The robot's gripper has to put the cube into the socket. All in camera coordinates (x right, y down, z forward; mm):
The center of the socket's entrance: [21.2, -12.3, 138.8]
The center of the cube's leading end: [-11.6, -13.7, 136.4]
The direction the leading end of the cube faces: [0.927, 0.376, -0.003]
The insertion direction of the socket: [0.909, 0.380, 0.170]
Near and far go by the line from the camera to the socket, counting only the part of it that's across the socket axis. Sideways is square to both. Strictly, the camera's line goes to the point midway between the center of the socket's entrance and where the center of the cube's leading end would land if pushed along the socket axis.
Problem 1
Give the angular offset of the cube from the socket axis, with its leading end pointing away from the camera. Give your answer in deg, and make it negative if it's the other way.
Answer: -10
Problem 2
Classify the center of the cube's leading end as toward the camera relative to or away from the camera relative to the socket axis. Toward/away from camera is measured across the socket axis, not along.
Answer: Away
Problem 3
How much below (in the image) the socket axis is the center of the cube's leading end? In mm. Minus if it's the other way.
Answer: +11.6
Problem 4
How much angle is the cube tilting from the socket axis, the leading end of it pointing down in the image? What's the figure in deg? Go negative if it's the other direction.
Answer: -2
